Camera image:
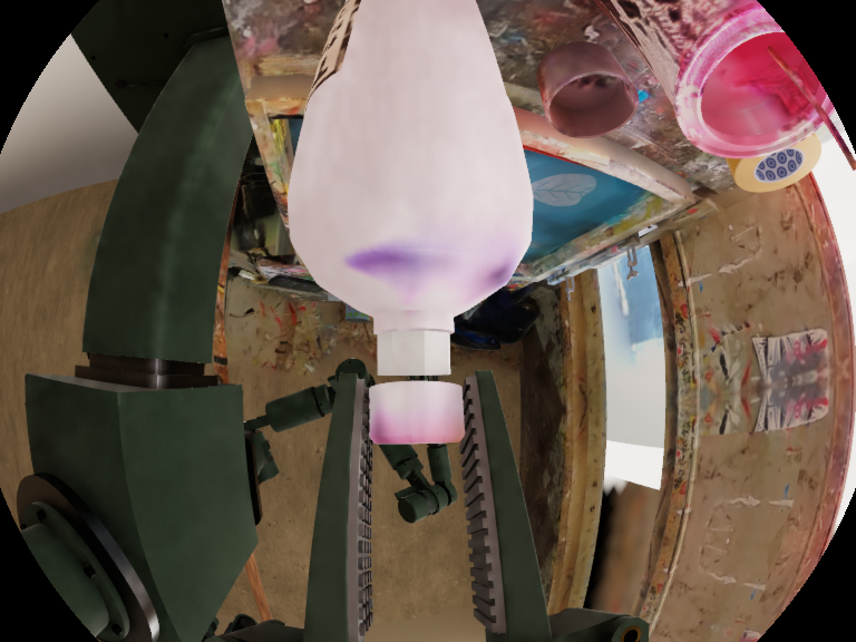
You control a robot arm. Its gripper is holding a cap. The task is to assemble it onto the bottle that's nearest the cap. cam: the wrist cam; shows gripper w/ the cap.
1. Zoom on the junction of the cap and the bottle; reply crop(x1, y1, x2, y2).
crop(320, 340, 470, 490)
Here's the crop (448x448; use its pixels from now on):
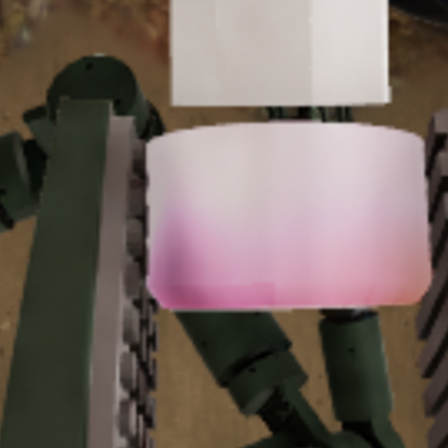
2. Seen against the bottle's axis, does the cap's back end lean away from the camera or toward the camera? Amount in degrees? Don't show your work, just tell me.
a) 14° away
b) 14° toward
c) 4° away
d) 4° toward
b
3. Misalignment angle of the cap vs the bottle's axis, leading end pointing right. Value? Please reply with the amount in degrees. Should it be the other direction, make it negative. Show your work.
Leading end at [286, 149]
10 mm back along its center line: [288, 248]
If it were straight, that would be at [287, 247]
The difference has a component of 0.6 px right
At about 10.16 px/mm, that's 0.6 / 10.16 = 0.1 mm
Its back end leans asin(0.1 / 10) = 1° that way, so its leading end points left
Final answer: -1
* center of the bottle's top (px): [282, 104]
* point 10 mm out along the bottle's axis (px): [284, 202]
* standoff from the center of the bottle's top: 4.5 mm
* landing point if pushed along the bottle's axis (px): [285, 104]
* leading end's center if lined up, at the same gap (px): [283, 148]
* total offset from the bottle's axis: 1.6 mm
